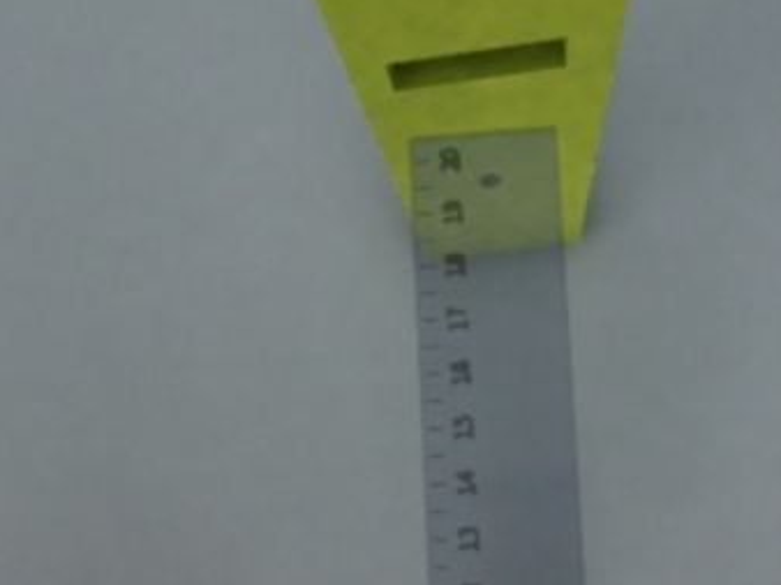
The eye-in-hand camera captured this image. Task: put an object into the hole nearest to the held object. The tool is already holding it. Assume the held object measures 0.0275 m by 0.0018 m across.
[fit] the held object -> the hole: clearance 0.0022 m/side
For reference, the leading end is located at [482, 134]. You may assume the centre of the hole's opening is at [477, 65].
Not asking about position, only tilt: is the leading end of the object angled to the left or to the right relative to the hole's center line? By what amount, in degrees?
0 degrees
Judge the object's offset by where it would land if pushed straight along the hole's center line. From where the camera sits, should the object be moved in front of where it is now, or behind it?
in front
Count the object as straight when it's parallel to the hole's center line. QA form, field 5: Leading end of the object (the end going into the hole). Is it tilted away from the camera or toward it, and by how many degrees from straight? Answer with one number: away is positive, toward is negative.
3°
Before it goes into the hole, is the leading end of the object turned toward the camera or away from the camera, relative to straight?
away
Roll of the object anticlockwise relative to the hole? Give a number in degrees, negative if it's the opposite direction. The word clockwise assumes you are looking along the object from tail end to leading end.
-3
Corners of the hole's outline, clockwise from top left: [384, 64], [569, 37], [566, 67], [393, 91]
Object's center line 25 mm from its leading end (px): [489, 264]
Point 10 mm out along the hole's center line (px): [480, 121]
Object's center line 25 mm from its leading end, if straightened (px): [490, 268]
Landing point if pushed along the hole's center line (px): [479, 85]
